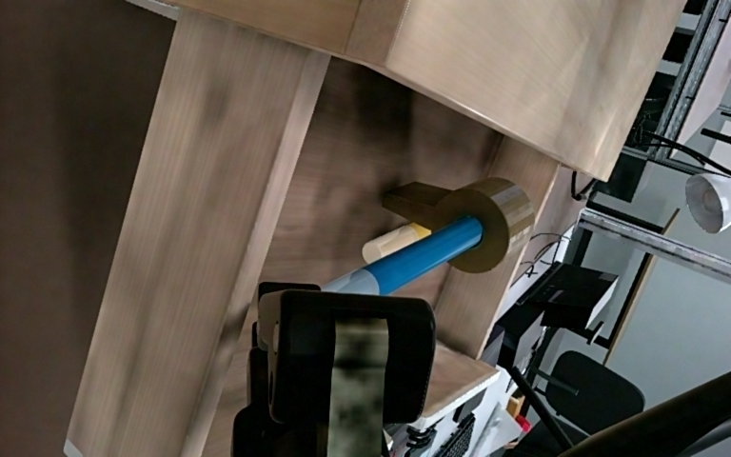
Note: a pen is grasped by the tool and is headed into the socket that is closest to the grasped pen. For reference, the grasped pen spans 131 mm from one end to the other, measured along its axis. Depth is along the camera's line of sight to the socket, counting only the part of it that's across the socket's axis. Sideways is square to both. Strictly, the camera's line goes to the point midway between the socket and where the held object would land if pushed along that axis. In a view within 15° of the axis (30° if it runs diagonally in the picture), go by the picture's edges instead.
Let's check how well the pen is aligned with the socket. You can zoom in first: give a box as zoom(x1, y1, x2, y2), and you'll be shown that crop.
zoom(400, 170, 520, 290)
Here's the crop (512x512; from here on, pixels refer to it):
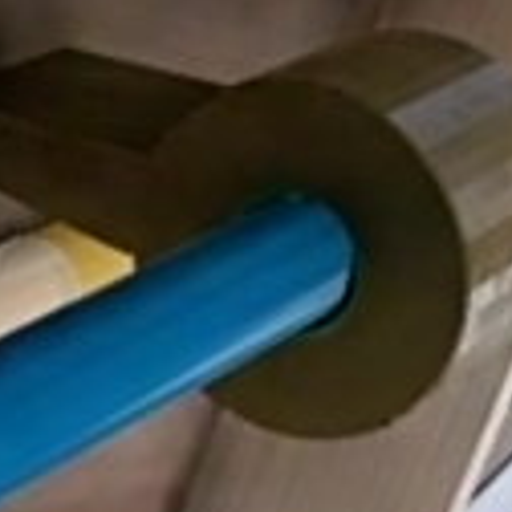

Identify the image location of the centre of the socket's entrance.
(290, 263)

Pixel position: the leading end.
(308, 250)

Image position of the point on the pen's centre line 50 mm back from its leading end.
(87, 367)

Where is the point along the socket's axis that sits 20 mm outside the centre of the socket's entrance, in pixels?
(213, 306)

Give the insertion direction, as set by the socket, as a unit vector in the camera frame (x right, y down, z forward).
[0.59, -0.25, 0.77]

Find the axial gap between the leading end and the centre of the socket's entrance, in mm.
3 mm

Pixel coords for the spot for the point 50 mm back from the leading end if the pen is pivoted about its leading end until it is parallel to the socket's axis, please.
(96, 368)

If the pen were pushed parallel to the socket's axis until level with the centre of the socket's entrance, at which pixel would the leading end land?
(318, 244)

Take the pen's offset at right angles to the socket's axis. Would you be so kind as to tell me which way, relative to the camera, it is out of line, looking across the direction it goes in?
Toward the camera

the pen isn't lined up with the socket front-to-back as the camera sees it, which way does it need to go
back, away from the camera
